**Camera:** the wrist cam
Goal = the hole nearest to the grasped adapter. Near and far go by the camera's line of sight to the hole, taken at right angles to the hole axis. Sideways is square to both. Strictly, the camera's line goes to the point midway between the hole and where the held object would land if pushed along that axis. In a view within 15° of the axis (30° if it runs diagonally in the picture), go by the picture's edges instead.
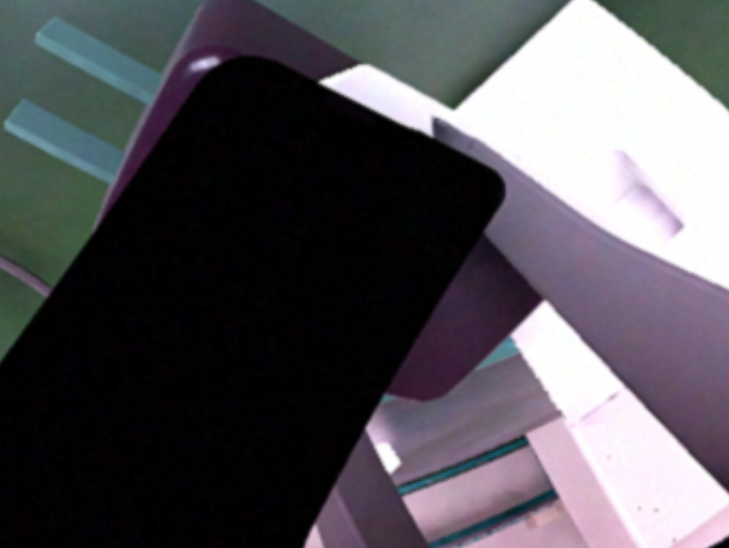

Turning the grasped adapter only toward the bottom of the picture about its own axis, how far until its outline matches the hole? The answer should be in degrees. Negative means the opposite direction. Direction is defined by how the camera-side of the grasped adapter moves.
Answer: 1

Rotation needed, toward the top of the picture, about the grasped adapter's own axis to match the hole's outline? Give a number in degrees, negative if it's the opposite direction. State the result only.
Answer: -1

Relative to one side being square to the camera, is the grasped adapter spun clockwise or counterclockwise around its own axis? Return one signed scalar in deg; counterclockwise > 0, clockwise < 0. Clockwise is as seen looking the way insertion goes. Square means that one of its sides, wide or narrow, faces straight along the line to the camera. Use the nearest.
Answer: -31

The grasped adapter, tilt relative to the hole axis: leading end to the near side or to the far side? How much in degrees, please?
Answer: 20° to the near side

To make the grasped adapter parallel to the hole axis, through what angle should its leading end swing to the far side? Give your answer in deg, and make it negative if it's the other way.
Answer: 20

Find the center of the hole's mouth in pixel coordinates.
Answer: [587, 239]

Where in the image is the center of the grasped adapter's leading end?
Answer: [487, 285]

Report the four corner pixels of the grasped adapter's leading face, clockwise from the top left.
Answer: [526, 167], [592, 258], [443, 406], [409, 303]

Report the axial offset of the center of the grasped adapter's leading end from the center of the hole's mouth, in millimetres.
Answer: 36

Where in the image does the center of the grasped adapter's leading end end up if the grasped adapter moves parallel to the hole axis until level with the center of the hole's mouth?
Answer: [562, 314]

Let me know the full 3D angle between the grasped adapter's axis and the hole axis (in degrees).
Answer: 20
